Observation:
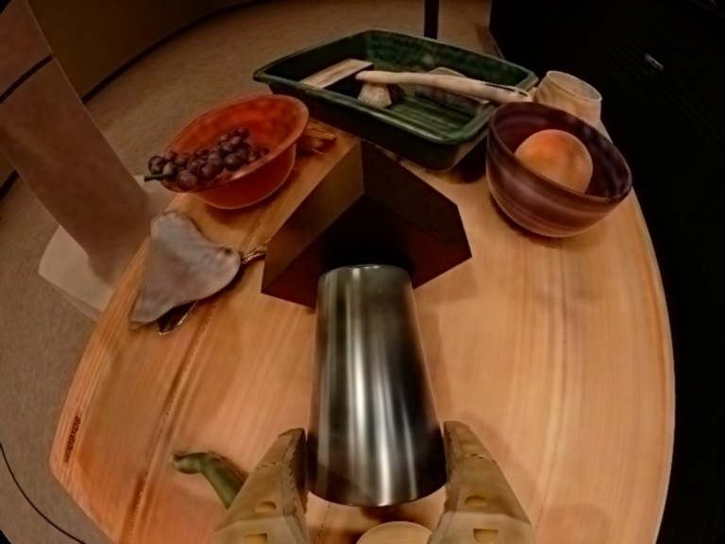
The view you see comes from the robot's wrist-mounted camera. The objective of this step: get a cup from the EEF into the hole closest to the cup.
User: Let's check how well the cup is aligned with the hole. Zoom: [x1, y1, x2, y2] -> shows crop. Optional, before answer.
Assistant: [150, 114, 580, 544]
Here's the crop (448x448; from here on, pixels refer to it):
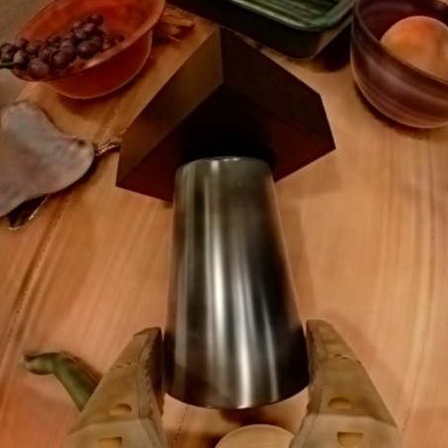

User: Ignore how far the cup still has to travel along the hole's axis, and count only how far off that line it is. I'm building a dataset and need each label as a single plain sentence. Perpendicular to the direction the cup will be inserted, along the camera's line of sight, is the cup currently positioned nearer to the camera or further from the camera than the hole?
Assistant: It is positioned nearer to the camera.

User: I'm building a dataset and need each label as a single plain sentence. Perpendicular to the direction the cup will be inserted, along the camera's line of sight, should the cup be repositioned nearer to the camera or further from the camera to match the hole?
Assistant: It should be repositioned further from the camera.

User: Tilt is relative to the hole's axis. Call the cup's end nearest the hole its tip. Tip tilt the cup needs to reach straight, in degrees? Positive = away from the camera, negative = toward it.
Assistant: +15°

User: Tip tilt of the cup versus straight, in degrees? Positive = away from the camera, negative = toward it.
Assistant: -15°

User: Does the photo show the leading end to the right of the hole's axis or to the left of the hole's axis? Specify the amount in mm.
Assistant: 2.8 mm left
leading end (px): (222, 168)
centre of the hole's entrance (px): (228, 166)
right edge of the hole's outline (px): (276, 163)
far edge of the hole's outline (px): (229, 188)
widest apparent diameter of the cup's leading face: 92 px
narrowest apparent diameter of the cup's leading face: 25 px
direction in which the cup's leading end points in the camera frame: [-0.05, -0.96, 0.27]
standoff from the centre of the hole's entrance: 7.1 mm
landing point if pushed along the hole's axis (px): (222, 156)
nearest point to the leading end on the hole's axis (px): (228, 177)
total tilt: 15°
